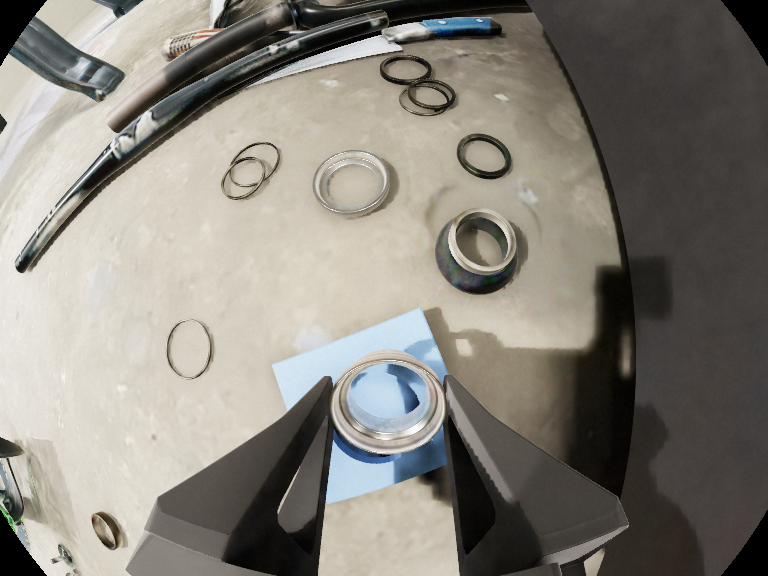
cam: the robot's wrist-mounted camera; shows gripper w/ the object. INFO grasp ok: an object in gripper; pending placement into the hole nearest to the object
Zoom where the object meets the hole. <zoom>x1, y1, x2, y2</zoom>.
<zoom>250, 210, 560, 520</zoom>
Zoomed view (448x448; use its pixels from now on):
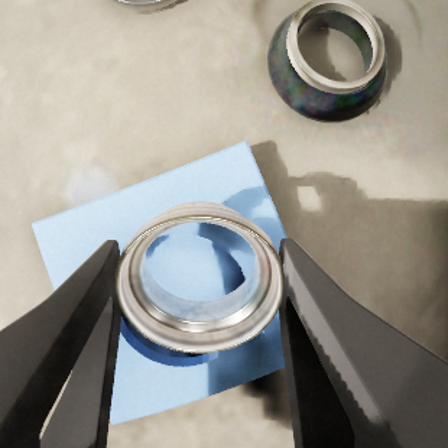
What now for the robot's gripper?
Swing the object's back end 26° toward the top of the picture, pivoting on its leading end. Move the object 6.8 mm left and 16.4 mm toward the bottom of the picture. Then push it straight in.
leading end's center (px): (200, 256)
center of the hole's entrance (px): (180, 301)
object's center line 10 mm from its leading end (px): (199, 275)
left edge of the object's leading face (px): (139, 255)
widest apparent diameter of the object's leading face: 122 px
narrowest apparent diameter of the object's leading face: 104 px
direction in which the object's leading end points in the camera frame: [0.02, -0.20, 0.98]
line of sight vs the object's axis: 30°
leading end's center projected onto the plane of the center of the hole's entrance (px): (201, 252)
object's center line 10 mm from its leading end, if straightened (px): (199, 258)
